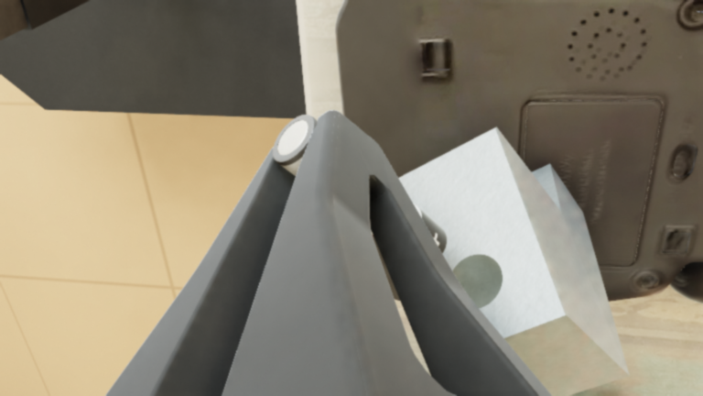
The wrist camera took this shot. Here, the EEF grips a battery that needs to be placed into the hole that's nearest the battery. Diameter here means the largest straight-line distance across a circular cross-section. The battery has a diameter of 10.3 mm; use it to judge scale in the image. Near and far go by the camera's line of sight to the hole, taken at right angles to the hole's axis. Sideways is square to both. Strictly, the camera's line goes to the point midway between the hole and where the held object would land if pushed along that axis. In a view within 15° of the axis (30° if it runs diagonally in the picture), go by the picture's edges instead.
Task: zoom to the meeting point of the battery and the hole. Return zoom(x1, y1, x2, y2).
zoom(390, 150, 550, 310)
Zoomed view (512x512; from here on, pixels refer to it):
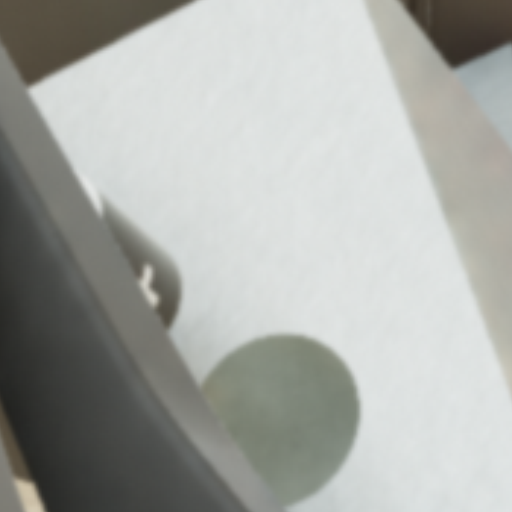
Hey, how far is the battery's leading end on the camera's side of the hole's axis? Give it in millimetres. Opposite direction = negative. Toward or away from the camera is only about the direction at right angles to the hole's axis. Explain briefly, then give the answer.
Leading end at (131, 318), hole at (271, 420)
Gap along the axis ≈ 7.6 mm
Pushed straight in, it lands at (181, 358)
Its miss has a component of 108.7 px further from the camera
Scale that way ≈ 12.33 px/mm
Offset = 108.7 / 12.33 = 8.8 mm
=> -8.8
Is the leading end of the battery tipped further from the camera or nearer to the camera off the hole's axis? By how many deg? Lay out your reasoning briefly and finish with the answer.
Leading end at (131, 318)
10 mm back along its center line: (46, 249)
If it were straight, that would be at (59, 259)
The difference has a component of 17.6 px further from the camera
At about 11.97 px/mm, that's 17.6 / 11.97 = 1.5 mm
Its rear end leans asin(1.5 / 10) = 9° that way, so its leading end points nearer to the camera
=> Nearer, 9°
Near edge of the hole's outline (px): (337, 473)
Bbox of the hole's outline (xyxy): [188, 333, 359, 510]
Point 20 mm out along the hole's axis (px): (134, 307)
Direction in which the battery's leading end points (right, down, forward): [0.63, 0.50, 0.60]
